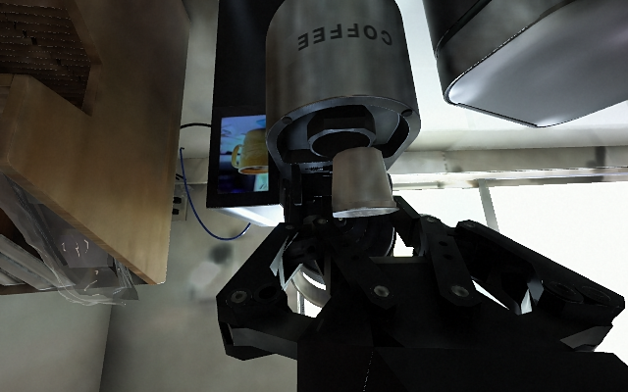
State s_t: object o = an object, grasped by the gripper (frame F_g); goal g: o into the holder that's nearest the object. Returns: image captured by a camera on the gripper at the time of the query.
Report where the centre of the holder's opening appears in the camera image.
[340, 145]
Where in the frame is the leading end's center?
[356, 156]
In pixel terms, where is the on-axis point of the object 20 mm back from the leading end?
[359, 181]
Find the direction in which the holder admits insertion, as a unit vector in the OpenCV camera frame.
[-0.06, -0.97, 0.23]
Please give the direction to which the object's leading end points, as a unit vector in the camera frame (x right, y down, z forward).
[-0.06, -0.98, 0.20]
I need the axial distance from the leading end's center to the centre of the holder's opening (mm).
12.7
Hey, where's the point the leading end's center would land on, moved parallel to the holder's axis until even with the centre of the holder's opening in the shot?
[355, 141]
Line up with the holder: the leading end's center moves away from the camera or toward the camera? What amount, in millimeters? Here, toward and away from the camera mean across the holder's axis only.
3.4 mm away
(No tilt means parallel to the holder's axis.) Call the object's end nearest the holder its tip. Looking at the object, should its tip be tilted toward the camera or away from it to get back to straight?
away
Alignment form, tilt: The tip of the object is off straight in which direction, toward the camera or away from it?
The tip is off straight by 2.0° toward the camera.
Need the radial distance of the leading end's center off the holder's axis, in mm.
12.2
